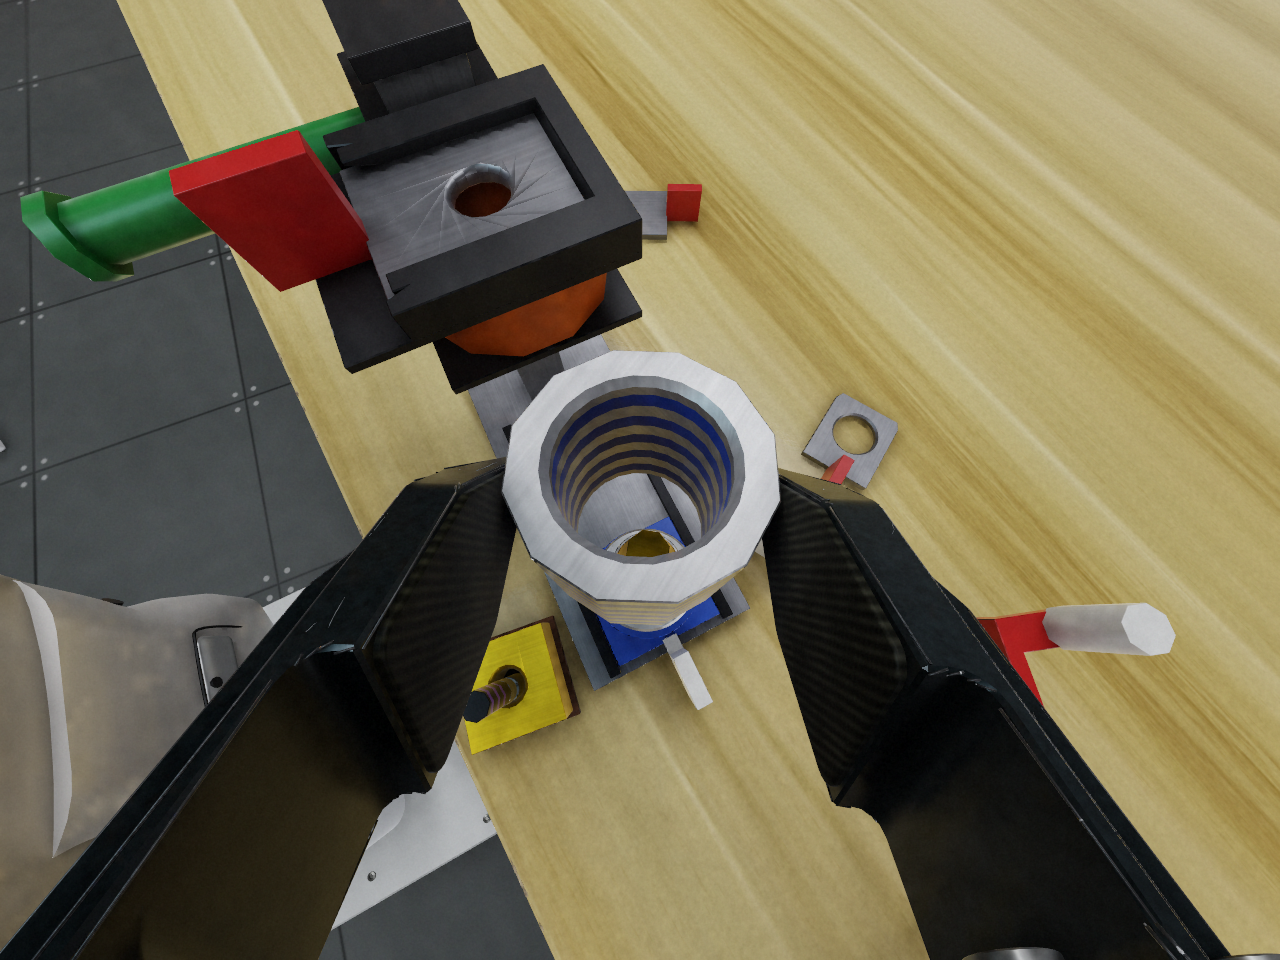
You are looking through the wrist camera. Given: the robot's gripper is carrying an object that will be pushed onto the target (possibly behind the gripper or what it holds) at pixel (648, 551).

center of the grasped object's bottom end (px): (639, 531)
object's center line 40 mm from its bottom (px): (641, 471)
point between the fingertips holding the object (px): (641, 471)
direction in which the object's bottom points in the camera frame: [-0.01, 0.38, 0.93]
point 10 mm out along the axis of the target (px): (648, 545)

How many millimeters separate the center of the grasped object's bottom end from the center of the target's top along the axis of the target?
Hard to tell from nearly end-on: probably 0 to 13 mm. A side view would help.
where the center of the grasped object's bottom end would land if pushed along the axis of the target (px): (639, 536)
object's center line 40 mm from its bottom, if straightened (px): (638, 487)

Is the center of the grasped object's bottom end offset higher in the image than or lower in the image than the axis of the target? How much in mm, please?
higher, 4.2 mm

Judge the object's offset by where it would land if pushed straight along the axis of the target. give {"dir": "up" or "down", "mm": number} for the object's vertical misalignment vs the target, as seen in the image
{"dir": "up", "mm": 4.2}

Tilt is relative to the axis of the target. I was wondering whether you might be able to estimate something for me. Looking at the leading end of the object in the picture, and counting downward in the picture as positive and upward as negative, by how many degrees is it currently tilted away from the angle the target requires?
+4°

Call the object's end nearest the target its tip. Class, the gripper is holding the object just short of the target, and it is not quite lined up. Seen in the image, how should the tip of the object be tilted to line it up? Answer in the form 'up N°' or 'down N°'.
up 4°

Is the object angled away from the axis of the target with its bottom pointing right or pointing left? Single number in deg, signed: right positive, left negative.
-1
